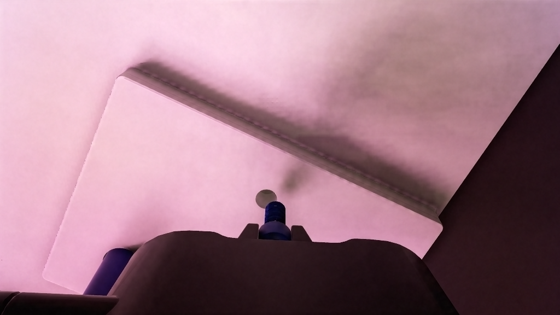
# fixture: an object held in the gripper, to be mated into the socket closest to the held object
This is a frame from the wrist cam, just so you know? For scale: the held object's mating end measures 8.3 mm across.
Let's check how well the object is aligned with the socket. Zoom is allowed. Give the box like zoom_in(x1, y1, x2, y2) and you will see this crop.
zoom_in(240, 160, 340, 260)
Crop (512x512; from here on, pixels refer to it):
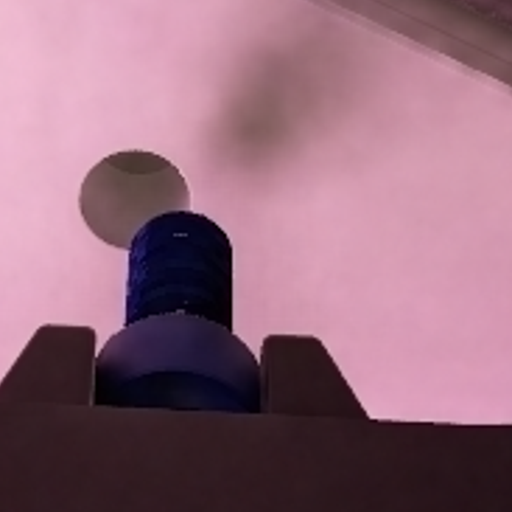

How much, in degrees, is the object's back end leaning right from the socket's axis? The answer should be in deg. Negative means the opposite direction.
-1

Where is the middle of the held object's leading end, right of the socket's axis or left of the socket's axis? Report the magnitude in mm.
Right, 3.9 mm

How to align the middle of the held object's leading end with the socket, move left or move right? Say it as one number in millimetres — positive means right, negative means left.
-3.9

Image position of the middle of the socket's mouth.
(135, 201)

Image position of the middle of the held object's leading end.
(180, 253)

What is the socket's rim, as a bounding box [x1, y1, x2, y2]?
[80, 151, 188, 249]

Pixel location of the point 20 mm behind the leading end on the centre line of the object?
(173, 384)

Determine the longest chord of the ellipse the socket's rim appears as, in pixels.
109 px

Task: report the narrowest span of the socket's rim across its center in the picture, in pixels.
98 px

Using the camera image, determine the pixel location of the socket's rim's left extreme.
(80, 198)

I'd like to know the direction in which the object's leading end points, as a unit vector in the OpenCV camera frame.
[0.02, -0.38, 0.93]

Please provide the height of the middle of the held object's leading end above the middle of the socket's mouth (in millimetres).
8.5 mm

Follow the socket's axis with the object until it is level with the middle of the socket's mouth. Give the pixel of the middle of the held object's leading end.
(182, 204)
